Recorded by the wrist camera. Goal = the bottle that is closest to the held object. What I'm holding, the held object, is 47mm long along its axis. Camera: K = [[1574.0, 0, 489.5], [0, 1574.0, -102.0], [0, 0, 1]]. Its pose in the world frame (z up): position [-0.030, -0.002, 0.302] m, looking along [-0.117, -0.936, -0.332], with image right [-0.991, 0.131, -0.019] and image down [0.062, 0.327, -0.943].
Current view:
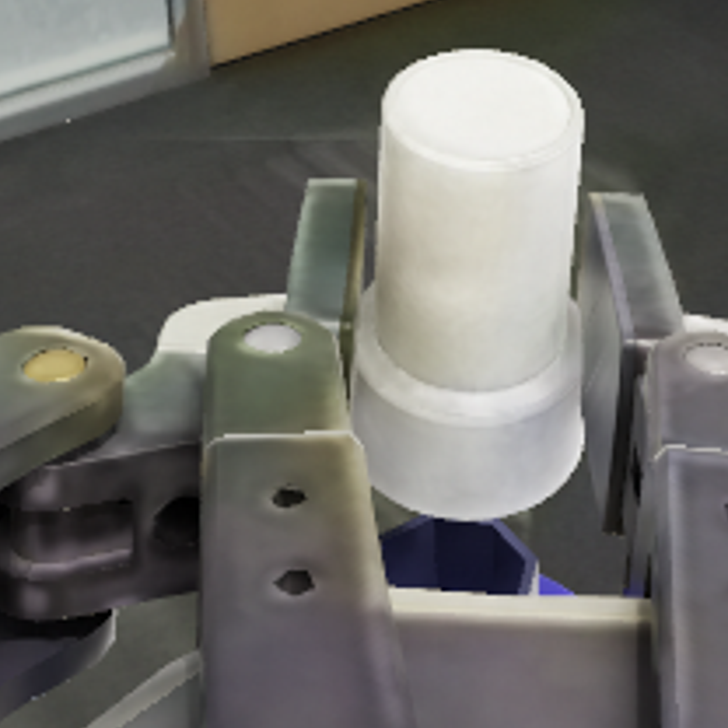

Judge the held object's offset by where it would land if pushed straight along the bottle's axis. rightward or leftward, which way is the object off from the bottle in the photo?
rightward

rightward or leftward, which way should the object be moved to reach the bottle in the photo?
leftward

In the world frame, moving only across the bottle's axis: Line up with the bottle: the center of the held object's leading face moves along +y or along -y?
-y

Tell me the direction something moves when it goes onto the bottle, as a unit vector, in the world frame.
[0.00, 0.00, -1.00]

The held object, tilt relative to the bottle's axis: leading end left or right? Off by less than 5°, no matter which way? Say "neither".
neither

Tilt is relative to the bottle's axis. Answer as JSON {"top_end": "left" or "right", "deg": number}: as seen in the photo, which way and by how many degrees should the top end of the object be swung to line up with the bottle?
{"top_end": "left", "deg": 3.9}

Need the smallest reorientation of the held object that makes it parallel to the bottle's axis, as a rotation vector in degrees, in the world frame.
[9, 3, 0]

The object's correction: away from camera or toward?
Away from the camera.

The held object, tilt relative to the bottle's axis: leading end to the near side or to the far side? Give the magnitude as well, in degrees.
Far side, 8.9°

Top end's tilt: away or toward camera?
toward
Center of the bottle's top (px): (447, 573)
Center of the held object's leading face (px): (463, 424)
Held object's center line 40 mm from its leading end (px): (481, 155)
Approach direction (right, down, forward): [0.02, 0.94, 0.33]
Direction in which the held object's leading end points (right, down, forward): [-0.06, 0.88, 0.47]
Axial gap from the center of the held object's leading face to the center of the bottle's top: 24.0 mm
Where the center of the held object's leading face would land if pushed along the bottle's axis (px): (468, 584)
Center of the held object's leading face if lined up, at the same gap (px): (441, 414)
